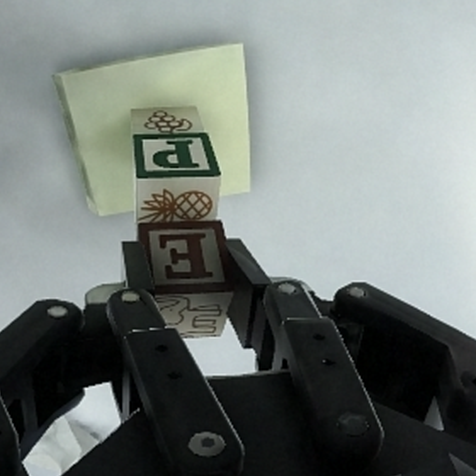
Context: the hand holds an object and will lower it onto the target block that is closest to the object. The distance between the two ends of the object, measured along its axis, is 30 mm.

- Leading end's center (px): (176, 247)
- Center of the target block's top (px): (177, 210)
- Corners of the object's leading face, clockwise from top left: (137, 222), (222, 219), (210, 270), (134, 273)
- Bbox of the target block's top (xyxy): [135, 174, 222, 242]
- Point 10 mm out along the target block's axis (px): (180, 228)
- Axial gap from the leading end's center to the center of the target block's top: 5 mm
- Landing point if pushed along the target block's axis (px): (175, 238)
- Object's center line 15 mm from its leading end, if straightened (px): (180, 277)
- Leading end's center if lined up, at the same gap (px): (179, 219)
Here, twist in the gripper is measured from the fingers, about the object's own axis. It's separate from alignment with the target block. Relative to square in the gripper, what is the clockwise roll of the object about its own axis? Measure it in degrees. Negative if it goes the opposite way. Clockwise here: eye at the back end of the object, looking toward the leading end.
-1
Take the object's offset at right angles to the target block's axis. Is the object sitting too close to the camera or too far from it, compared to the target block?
Too far
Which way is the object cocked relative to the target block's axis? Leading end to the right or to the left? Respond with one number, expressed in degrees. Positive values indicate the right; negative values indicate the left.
0
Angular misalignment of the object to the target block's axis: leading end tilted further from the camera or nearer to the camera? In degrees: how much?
Nearer, 9°
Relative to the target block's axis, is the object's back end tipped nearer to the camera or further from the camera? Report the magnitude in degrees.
Further, 9°
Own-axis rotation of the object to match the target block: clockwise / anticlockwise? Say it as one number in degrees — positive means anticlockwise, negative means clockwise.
1
